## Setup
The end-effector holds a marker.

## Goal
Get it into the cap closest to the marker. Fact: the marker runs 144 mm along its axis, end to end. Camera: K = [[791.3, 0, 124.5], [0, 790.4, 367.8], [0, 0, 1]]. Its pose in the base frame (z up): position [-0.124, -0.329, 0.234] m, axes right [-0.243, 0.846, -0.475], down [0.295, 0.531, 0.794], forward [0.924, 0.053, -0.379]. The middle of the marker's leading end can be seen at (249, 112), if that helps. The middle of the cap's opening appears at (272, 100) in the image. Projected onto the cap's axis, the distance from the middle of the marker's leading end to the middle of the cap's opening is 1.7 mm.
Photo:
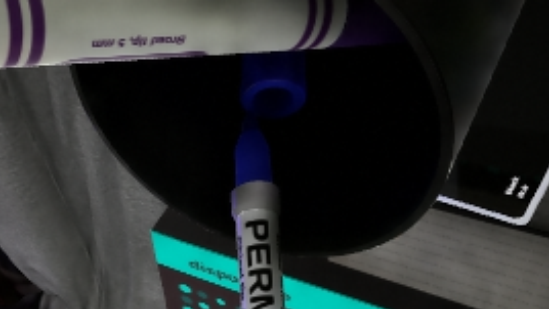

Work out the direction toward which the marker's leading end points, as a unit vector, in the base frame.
[0.01, -0.50, -0.87]

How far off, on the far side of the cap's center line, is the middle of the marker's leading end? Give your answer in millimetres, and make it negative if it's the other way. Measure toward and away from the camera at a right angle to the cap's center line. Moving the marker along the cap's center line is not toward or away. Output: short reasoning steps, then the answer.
Leading end at (249, 112), cap at (272, 100)
Gap along the axis ≈ 1.7 mm
Pushed straight in, it lands at (249, 106)
Its miss has a component of 5.0 px farther from the camera
Scale that way ≈ 2.48 px/mm
Offset = 5.0 / 2.48 = 2.0 mm
Answer: 2.0

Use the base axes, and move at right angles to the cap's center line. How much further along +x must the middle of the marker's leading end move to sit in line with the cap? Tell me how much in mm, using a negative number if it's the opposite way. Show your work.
Move right ≈ 5.7 mm, along [-0.39, 0.83, -0.40]
Move farther from the camera ≈ -2.0 mm, along [0.92, 0.34, -0.19]
x: 5.7 × -0.39 + -2.0 × 0.92 = -4.1 mm
Answer: -4.1

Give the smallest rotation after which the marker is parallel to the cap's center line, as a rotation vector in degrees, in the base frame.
[4, 2, -1]

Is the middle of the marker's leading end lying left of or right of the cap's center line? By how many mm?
Left, 5.7 mm

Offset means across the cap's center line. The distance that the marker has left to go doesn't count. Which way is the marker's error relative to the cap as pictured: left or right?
Left

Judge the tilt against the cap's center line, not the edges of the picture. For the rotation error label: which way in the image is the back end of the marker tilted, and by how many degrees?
Right, 4°

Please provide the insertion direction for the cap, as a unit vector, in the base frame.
[-0.03, -0.44, -0.90]
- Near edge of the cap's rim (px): (273, 87)
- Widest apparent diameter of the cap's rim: 40 px
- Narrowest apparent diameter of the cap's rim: 24 px
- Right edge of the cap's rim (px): (292, 99)
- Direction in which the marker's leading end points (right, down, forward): [-0.01, -0.95, 0.31]
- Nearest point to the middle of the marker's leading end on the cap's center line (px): (272, 106)
